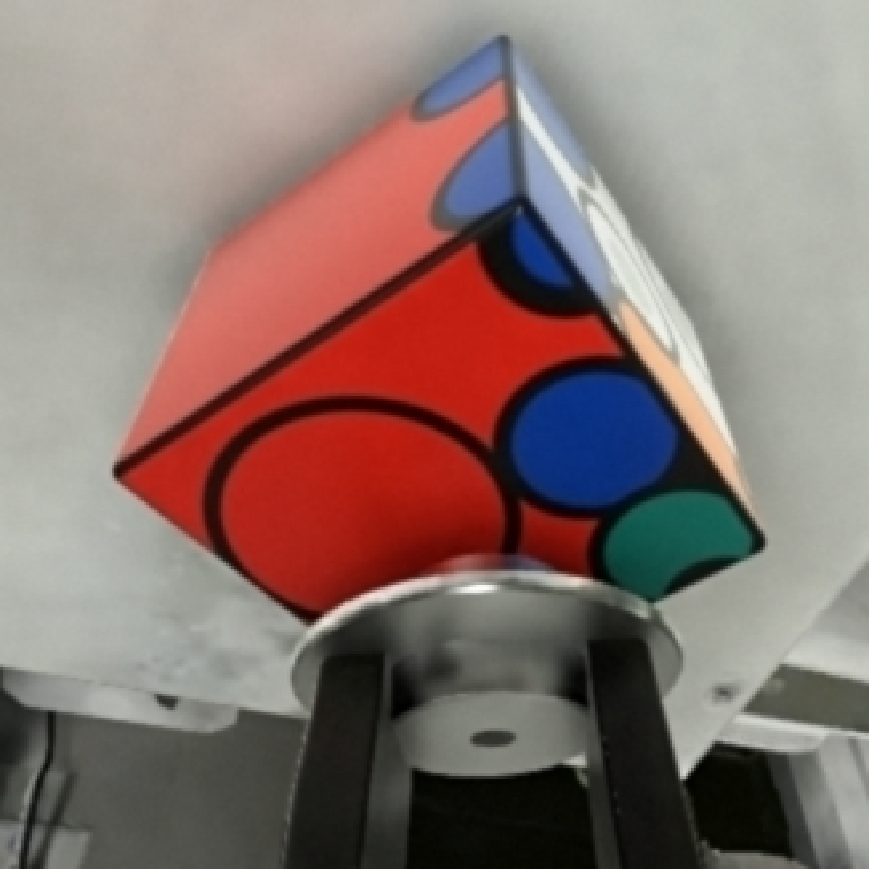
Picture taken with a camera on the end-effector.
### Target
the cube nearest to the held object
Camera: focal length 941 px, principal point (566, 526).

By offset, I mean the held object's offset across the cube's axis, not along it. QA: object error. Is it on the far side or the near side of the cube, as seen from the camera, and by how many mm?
Far side, 8.1 mm
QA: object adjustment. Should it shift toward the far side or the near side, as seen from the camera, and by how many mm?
Near side, 8.1 mm
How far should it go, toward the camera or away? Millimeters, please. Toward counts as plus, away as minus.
+8.1 mm
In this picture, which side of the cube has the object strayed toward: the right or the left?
It has strayed toward the right.
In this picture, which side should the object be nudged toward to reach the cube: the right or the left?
It should be nudged toward the left.
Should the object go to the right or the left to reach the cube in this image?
The left
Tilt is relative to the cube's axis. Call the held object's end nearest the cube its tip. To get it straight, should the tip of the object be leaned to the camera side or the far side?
Lean it 14° to the far side.
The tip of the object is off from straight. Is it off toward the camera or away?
toward
